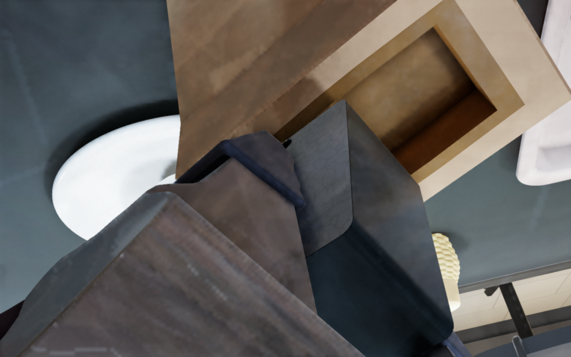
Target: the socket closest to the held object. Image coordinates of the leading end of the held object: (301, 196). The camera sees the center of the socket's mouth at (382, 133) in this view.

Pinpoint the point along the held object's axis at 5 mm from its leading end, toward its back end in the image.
(300, 211)
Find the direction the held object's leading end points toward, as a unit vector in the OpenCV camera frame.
[0.06, -0.52, 0.85]
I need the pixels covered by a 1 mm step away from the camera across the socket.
4.5
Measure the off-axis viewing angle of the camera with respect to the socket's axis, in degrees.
32°
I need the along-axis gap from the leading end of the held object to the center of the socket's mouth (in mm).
7.3 mm
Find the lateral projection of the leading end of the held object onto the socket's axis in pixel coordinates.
(392, 152)
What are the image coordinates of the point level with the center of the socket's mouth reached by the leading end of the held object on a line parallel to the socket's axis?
(296, 175)
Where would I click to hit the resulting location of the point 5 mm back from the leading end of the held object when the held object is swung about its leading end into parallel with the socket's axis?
(304, 212)
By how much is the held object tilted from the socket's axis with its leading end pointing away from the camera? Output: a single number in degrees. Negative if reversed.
4
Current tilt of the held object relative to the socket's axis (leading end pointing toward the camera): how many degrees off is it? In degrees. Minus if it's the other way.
-4
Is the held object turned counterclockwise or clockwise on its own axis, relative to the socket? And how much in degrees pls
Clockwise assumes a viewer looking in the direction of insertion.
counterclockwise, 1°
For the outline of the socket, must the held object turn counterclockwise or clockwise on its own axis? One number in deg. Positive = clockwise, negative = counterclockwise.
1
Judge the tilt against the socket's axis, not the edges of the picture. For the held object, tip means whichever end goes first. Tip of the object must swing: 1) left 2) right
1
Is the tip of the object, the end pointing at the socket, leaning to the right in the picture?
Yes
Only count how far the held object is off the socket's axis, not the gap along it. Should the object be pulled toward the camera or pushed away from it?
pulled
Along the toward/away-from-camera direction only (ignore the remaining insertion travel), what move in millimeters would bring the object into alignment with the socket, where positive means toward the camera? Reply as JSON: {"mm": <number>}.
{"mm": 2.2}
